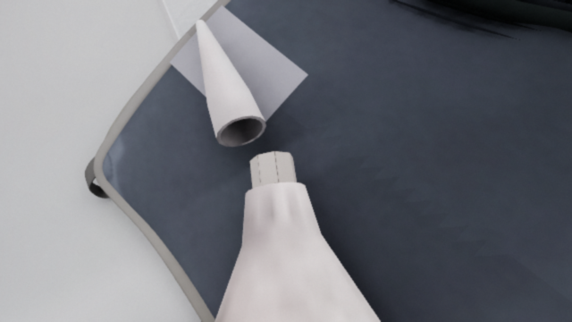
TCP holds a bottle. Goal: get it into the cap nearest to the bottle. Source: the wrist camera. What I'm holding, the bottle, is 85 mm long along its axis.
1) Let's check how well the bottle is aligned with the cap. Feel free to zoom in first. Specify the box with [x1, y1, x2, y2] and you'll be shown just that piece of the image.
[120, 2, 440, 322]
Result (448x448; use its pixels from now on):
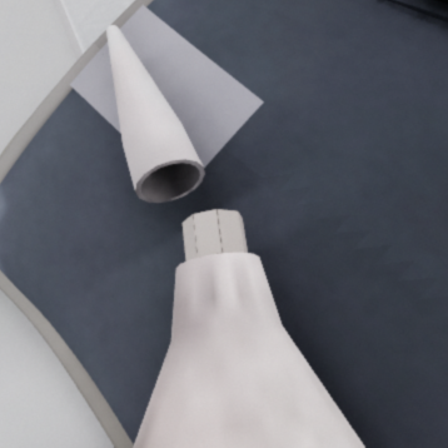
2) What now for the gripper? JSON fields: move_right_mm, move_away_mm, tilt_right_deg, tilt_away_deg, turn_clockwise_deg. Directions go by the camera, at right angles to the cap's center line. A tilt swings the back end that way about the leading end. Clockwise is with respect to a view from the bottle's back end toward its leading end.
{"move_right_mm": -5.1, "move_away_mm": 3.9, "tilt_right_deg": 14, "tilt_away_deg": -4, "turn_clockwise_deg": 0}
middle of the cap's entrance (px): (171, 182)
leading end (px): (212, 220)
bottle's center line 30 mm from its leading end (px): (233, 385)
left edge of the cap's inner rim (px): (141, 193)
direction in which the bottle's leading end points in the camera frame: [-0.14, -0.93, 0.33]
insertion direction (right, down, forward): [-0.37, -0.85, 0.38]
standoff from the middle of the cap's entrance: 14 mm
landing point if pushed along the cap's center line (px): (189, 165)
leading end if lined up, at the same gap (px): (192, 237)
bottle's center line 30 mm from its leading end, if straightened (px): (276, 373)
